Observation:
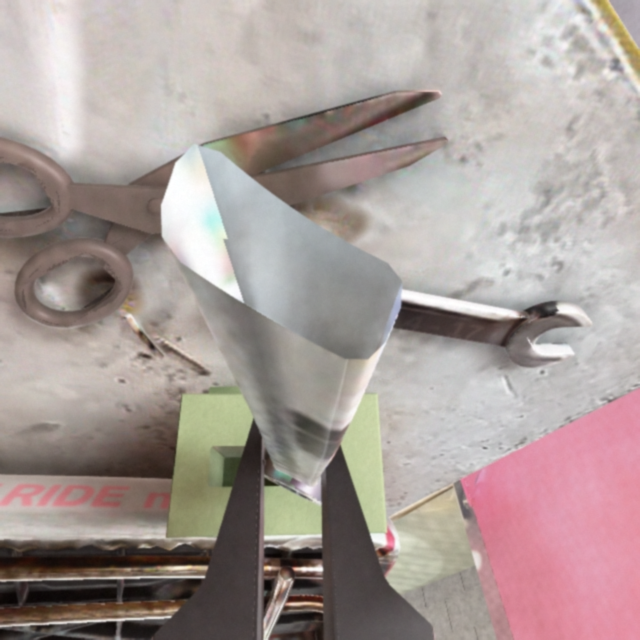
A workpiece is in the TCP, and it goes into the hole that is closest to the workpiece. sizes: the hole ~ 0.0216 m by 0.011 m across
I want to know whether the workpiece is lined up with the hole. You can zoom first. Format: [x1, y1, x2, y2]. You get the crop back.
[140, 370, 410, 640]
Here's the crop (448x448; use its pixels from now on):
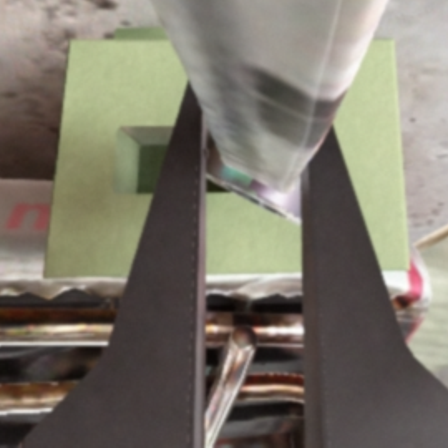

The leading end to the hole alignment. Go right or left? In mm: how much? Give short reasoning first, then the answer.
Leading end at (259, 175), hole at (178, 158)
Gap along the axis ≈ 19.9 mm
Pushed straight in, it lands at (258, 184)
Its miss has a component of 80.7 px right
Scale that way ≈ 5.87 px/mm
Offset = 80.7 / 5.87 = 13.7 mm
Final answer: left, 13.7 mm

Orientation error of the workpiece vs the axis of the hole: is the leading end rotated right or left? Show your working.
Leading end at (259, 175)
50 mm back along its center line: (250, 120)
If it were straight, that would be at (269, 131)
The difference has a component of 19.1 px left
At about 12.05 px/mm, that's 19.1 / 12.05 = 1.6 mm
Its tail end leans asin(1.6 / 50) = 2° that way, so its leading end points right
Final answer: right

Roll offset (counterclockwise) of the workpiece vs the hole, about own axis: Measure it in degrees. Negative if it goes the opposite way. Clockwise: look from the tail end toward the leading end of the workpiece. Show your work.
Across its leading end, its midline runs from (229, 160) to (290, 191)
Matched to the hole, that would run from (225, 176) to (293, 175)
So it's rolled about 27° clockwise
Final answer: -27

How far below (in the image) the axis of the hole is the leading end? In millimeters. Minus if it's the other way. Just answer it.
4.1

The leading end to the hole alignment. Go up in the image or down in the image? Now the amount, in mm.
up, 4.1 mm

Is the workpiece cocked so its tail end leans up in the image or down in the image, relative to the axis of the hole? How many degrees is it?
up, 1°

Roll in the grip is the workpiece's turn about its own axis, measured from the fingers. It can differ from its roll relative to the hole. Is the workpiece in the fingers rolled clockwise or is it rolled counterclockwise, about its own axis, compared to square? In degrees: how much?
clockwise, 27°

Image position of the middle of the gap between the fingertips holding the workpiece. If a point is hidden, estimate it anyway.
(256, 70)

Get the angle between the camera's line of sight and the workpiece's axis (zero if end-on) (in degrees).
5°

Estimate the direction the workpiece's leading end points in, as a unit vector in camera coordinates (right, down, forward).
[-0.03, 0.42, 0.91]
